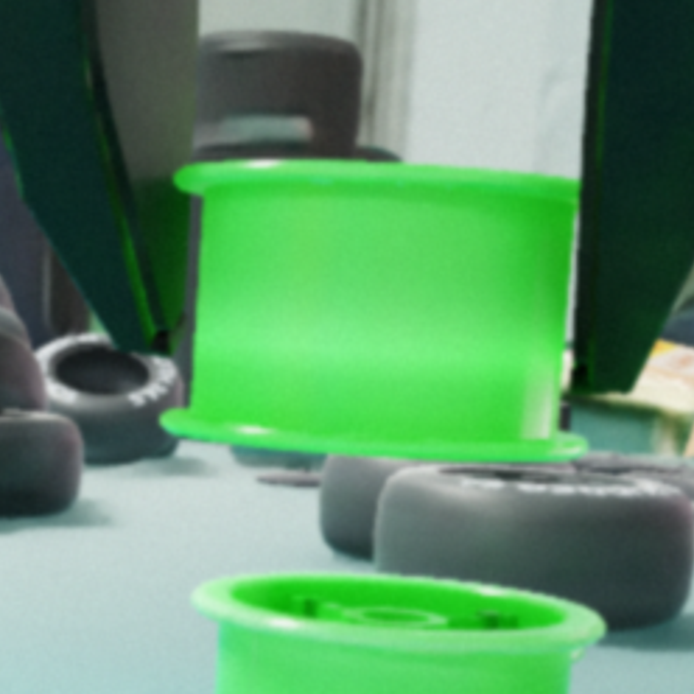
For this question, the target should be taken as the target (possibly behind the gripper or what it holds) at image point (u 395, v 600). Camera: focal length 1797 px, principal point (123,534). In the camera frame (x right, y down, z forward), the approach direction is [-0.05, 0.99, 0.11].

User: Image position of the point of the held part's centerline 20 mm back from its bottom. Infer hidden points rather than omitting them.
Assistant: (388,188)
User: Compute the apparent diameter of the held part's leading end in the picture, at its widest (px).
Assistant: 426 px
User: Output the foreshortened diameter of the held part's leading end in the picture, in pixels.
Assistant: 29 px
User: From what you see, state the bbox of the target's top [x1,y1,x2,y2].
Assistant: [192, 571, 606, 636]
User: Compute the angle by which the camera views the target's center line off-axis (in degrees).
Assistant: 82 degrees
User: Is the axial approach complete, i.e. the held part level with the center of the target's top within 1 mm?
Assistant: No
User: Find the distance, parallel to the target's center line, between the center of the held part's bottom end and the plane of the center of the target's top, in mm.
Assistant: 13.3 mm
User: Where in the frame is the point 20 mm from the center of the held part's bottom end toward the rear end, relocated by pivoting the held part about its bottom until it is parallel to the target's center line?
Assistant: (387,188)
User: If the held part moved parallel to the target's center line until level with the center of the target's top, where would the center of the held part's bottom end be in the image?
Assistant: (359,604)
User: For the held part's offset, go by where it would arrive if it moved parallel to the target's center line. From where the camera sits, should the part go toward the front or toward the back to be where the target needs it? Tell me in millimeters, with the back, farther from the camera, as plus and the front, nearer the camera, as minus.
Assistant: +3.7 mm
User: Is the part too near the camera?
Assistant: Yes
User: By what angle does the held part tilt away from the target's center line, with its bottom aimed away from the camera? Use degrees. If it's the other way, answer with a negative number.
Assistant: 1
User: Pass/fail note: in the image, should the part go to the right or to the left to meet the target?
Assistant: To the right
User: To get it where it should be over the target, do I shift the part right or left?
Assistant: right
